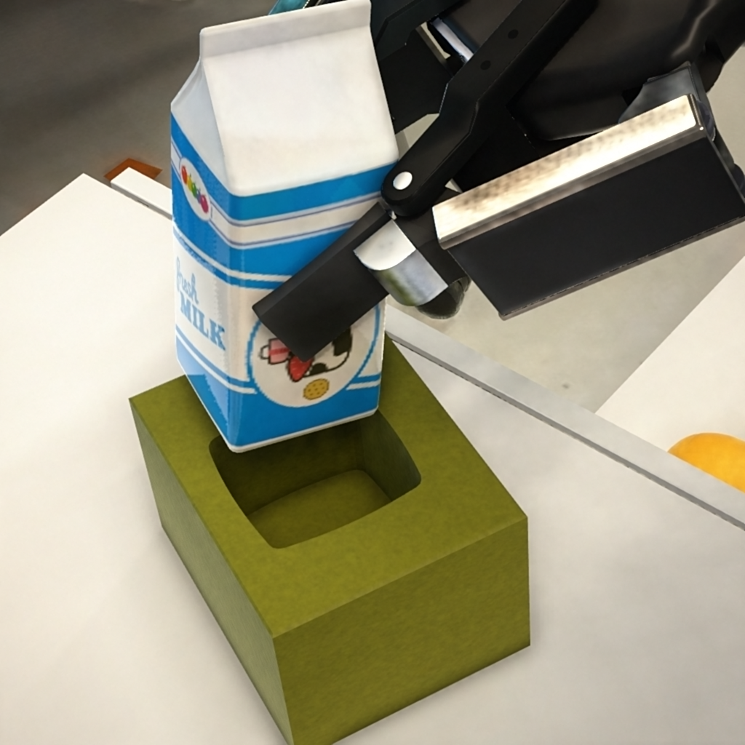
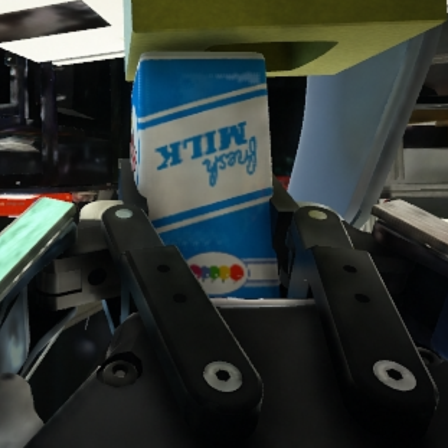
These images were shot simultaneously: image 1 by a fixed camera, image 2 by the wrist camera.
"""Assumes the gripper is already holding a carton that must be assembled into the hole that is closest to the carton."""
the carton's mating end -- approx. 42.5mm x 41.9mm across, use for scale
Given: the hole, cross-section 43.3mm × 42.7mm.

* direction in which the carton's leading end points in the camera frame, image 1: [-0.06, 0.75, 0.66]
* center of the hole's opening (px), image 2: (256, 59)
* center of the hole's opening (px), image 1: (313, 462)
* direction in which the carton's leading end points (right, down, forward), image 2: [0.00, -0.98, 0.18]
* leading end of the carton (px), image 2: (191, 73)

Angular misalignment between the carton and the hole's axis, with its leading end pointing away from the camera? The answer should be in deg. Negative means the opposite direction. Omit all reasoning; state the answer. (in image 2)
9

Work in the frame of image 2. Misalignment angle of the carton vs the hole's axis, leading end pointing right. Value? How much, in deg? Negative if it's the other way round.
-1

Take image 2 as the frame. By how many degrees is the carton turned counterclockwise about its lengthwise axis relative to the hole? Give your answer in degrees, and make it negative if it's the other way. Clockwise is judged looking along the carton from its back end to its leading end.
-2

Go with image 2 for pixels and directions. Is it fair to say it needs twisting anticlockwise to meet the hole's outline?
Yes
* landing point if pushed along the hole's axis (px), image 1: (278, 400)
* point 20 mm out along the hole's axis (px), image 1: (305, 407)
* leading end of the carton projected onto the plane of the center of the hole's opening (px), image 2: (190, 60)
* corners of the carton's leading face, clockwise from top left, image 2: (139, 49), (265, 49), (231, 93), (131, 93)
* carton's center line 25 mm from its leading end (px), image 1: (278, 311)

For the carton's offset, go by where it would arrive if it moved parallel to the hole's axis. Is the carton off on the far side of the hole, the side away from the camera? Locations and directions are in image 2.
No

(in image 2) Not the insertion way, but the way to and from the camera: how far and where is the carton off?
6.6 mm too close to the camera
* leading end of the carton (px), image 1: (276, 388)
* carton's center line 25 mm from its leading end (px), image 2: (193, 145)
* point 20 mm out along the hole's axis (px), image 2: (258, 117)

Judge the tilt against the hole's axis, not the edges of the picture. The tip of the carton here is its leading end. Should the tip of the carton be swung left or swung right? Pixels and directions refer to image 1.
It should be swung right.

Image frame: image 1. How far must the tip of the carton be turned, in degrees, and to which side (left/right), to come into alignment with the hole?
8 degrees, right
